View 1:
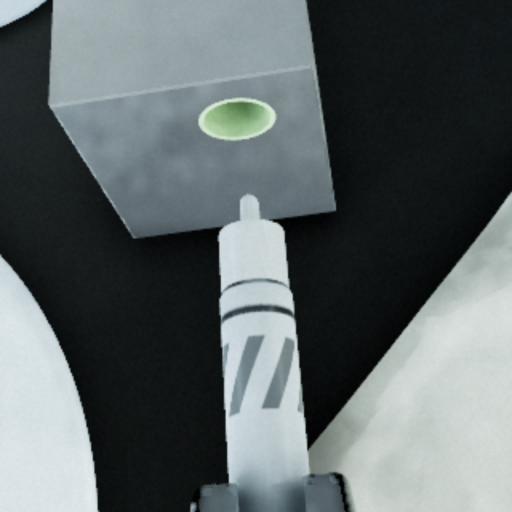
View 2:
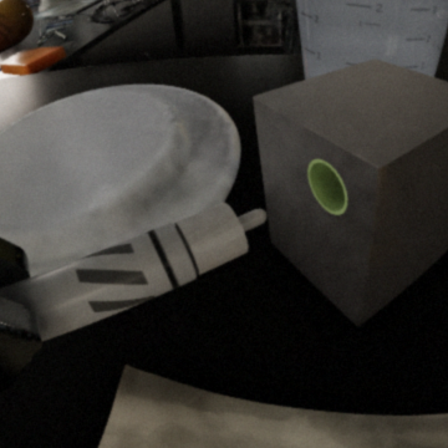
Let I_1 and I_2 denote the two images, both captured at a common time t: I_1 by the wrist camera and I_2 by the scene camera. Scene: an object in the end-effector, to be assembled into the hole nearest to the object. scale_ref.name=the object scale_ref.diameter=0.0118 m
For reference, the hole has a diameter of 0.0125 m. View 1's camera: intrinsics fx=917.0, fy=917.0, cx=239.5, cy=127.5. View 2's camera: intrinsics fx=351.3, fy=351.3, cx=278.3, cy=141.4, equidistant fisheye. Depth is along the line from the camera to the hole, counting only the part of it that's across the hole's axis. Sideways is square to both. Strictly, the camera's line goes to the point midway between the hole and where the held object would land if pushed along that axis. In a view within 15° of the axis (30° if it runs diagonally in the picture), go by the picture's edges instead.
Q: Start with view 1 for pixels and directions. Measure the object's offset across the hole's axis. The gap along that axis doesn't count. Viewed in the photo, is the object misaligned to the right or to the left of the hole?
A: Right

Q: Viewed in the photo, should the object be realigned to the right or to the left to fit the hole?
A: Left

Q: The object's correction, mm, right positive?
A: -0.9 mm

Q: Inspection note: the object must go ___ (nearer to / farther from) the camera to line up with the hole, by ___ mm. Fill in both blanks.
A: Farther from, 2.8 mm

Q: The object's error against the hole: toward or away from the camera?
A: Toward

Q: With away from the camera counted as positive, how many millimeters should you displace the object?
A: 2.8 mm
